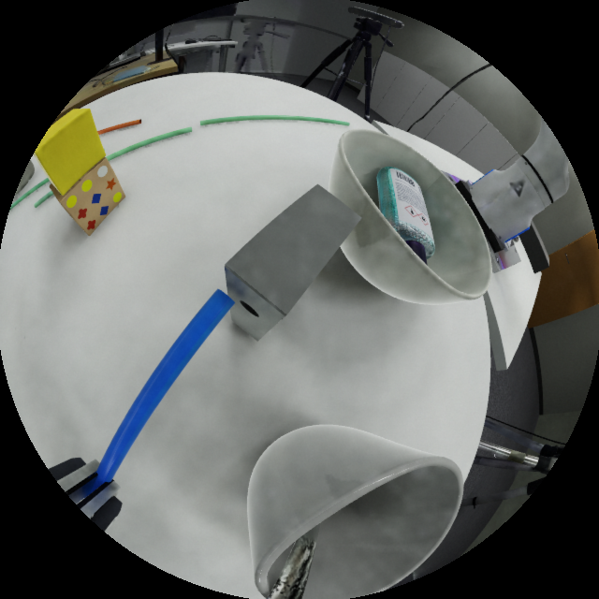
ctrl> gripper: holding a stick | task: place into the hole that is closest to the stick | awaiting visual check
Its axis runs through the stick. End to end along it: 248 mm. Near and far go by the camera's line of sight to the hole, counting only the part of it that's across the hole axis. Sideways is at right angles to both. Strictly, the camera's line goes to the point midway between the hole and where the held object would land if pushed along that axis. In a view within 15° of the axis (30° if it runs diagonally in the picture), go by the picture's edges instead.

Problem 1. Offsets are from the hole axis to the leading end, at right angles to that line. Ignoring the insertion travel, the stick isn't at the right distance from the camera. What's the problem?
It's too close to the camera.
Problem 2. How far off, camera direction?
6.4 mm too close to the camera.
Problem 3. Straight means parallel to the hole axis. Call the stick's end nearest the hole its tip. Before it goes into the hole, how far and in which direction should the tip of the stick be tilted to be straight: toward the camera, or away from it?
5° away from the camera
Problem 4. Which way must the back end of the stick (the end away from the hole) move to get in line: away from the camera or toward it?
Toward it
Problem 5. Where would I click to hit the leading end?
(226, 295)
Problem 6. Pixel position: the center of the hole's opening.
(249, 308)
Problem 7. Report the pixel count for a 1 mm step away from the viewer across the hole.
0.6
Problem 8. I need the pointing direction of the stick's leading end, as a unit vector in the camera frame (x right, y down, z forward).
[0.58, -0.75, 0.31]
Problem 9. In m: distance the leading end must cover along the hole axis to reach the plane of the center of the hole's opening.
0.0033 m
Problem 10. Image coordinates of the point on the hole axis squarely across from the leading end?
(243, 315)
